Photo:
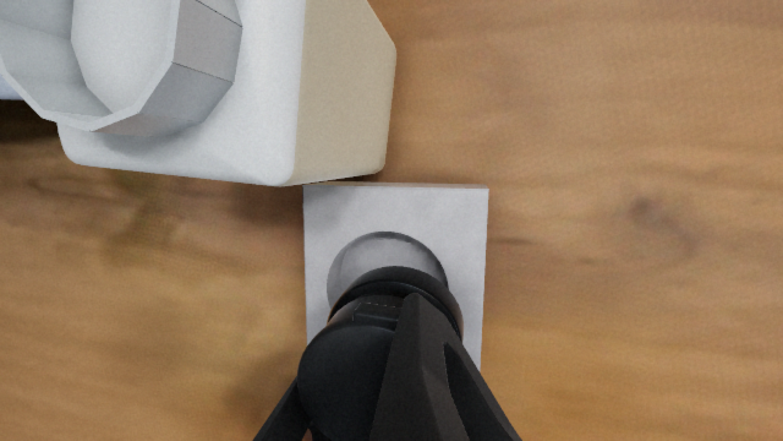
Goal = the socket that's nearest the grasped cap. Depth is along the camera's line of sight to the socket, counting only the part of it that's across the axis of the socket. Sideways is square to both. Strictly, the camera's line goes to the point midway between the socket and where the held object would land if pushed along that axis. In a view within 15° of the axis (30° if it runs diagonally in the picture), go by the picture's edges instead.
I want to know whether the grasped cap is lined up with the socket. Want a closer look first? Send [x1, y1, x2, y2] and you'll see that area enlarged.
[300, 150, 590, 440]
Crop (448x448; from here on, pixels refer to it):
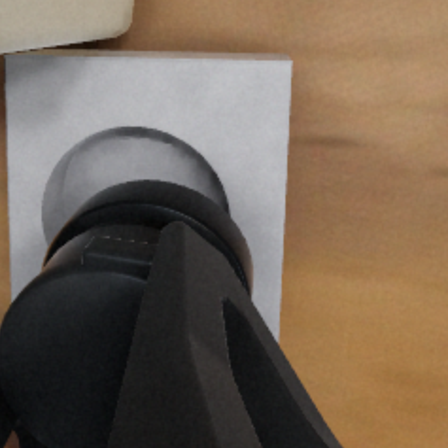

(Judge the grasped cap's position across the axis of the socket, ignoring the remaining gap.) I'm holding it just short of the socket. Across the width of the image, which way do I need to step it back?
To the left.

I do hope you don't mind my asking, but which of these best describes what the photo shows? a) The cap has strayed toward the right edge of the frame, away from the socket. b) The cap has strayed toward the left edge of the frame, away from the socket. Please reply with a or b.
a

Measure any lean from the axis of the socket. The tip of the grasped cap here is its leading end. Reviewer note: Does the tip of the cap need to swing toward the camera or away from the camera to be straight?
The tip needs to swing 5° away from the camera.

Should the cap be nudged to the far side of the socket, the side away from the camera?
No

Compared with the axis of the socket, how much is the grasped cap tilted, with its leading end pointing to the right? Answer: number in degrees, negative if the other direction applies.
-4

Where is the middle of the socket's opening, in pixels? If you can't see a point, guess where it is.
(132, 220)

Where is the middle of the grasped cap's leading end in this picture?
(153, 269)

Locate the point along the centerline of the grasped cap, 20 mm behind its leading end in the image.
(135, 324)

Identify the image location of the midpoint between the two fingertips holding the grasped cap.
(107, 298)

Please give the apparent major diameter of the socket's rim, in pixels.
192

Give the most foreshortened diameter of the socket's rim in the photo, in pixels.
180

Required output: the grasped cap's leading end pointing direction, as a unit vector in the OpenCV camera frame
[0.19, -0.26, 0.95]

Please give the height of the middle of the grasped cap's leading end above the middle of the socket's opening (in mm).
8

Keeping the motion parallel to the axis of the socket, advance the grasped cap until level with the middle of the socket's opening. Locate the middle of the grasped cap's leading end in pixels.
(159, 255)

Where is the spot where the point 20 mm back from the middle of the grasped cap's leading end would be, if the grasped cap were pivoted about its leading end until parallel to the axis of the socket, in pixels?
(133, 313)

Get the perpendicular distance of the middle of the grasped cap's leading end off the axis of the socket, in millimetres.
11
